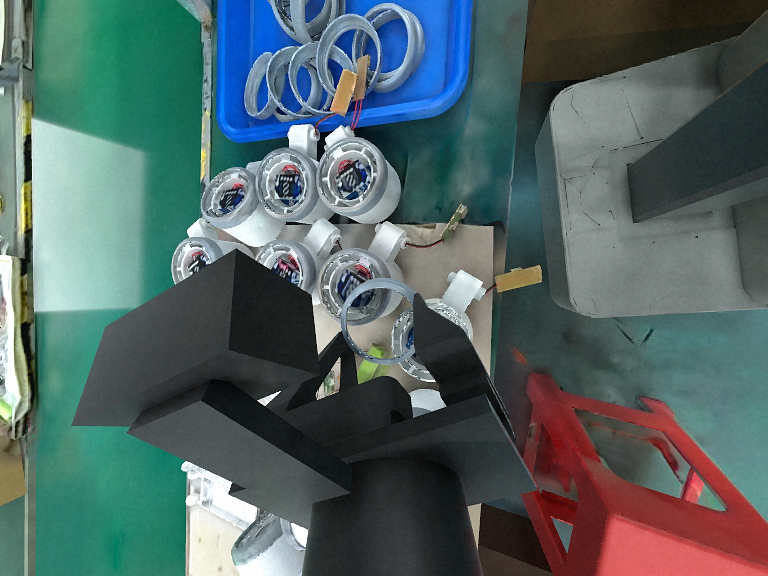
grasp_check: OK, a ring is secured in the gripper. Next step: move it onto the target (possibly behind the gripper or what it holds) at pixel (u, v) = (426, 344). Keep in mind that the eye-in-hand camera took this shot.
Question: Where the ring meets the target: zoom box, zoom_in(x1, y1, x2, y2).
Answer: zoom_in(260, 230, 490, 460)
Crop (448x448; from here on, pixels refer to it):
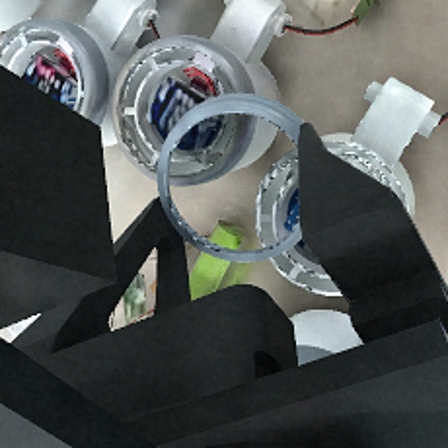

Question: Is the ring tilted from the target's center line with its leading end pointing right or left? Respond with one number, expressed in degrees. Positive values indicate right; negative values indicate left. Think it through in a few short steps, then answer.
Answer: Leading end at [242, 175]
10 mm back along its center line: [236, 183]
If it were straight, that would be at [232, 179]
The difference has a component of 4.1 px right
At about 2.75 px/mm, that's 4.1 / 2.75 = 1.5 mm
Its rear end leans asin(1.5 / 10) = 9° that way, so its leading end points left
Answer: -9

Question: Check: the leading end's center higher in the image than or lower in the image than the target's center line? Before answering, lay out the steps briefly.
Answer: Leading end at [242, 175], target at [325, 223]
Gap along the axis ≈ 8.1 mm
Pushed straight on, it lands at [249, 172]
Its miss has a component of 46.0 px up in the image
Scale that way ≈ 2.72 px/mm
Offset = 46.0 / 2.72 = 16.9 mm
Answer: higher

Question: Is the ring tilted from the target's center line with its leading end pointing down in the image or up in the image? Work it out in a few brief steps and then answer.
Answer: Leading end at [242, 175]
10 mm back along its center line: [236, 183]
If it were straight, that would be at [232, 179]
The difference has a component of 3.6 px down in the image
At about 2.91 px/mm, that's 3.6 / 2.91 = 1.2 mm
Its rear end leans asin(1.2 / 10) = 7° that way, so its leading end points up in the image
Answer: up
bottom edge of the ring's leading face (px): [243, 254]
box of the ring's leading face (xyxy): [162, 93, 325, 253]
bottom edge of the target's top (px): [324, 295]
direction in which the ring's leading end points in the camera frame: [0.19, -0.16, 0.97]
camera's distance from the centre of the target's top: 20.2 cm
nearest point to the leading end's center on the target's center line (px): [320, 228]
